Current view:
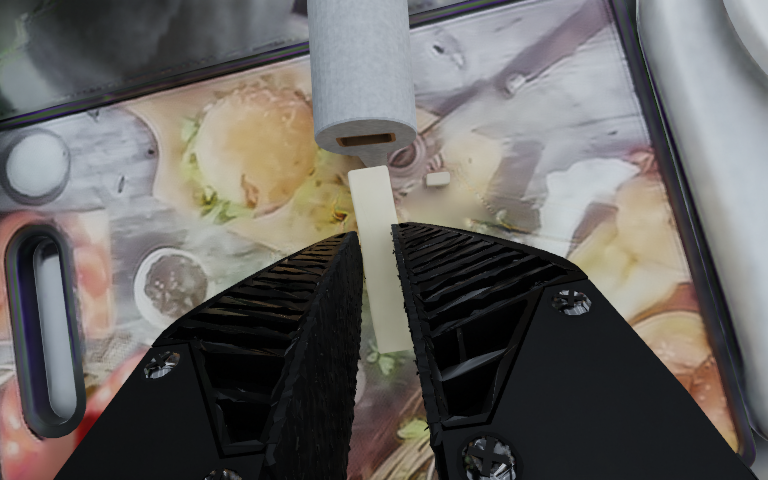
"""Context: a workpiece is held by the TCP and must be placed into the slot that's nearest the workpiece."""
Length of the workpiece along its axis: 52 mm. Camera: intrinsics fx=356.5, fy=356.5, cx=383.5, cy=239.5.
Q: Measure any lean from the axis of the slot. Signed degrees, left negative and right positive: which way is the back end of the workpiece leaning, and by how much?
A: +6°
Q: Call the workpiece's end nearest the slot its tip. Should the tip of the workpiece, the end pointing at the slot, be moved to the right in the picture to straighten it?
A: Yes
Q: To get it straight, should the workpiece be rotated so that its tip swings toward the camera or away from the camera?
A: Away from the camera
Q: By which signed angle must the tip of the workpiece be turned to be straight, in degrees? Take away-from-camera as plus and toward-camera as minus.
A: +2°
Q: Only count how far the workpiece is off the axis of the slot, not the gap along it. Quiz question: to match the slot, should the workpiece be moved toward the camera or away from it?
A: Away from it
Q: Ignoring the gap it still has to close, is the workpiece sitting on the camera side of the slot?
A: Yes
